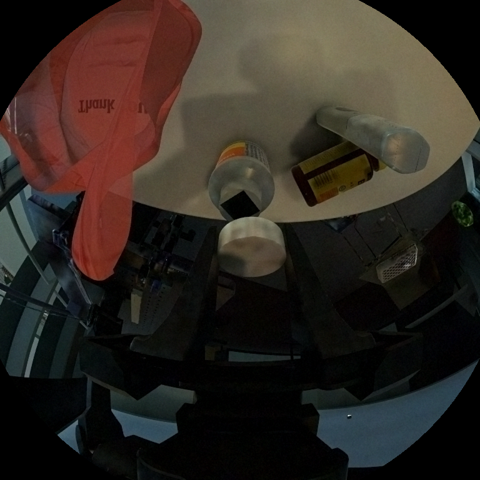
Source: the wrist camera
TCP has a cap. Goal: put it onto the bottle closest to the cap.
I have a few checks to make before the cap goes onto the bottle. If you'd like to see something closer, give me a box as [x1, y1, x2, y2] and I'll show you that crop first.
[200, 140, 340, 280]
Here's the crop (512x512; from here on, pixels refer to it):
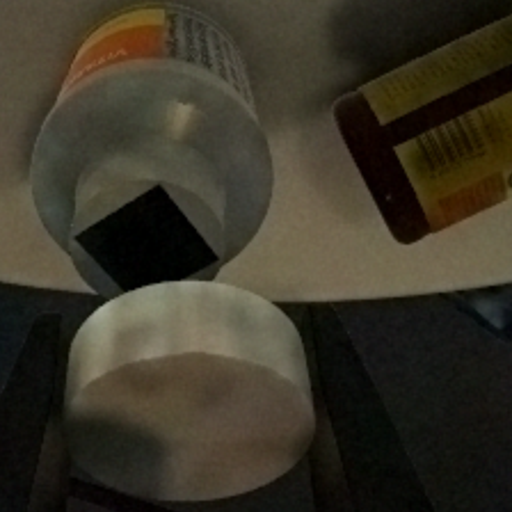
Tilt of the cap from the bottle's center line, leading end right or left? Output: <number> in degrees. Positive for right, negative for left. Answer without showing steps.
-1
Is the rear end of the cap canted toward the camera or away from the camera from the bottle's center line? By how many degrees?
5 degrees away
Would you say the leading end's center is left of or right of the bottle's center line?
Right
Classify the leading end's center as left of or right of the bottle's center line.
Right
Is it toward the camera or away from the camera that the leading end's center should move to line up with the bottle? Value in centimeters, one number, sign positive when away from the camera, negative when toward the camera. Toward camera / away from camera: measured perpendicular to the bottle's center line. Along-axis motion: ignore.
-0.4
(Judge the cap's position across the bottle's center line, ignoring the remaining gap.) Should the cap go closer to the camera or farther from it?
Closer
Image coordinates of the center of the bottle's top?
(147, 248)
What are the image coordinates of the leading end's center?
(186, 369)
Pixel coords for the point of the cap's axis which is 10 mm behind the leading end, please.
(188, 416)
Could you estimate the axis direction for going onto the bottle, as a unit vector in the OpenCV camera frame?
[0.04, -0.69, 0.72]
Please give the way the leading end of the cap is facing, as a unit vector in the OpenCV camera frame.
[0.02, -0.75, 0.66]
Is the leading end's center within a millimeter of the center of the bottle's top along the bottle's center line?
No
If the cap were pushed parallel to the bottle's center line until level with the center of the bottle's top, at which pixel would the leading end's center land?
(185, 264)
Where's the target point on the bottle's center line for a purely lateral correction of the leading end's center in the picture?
(140, 351)
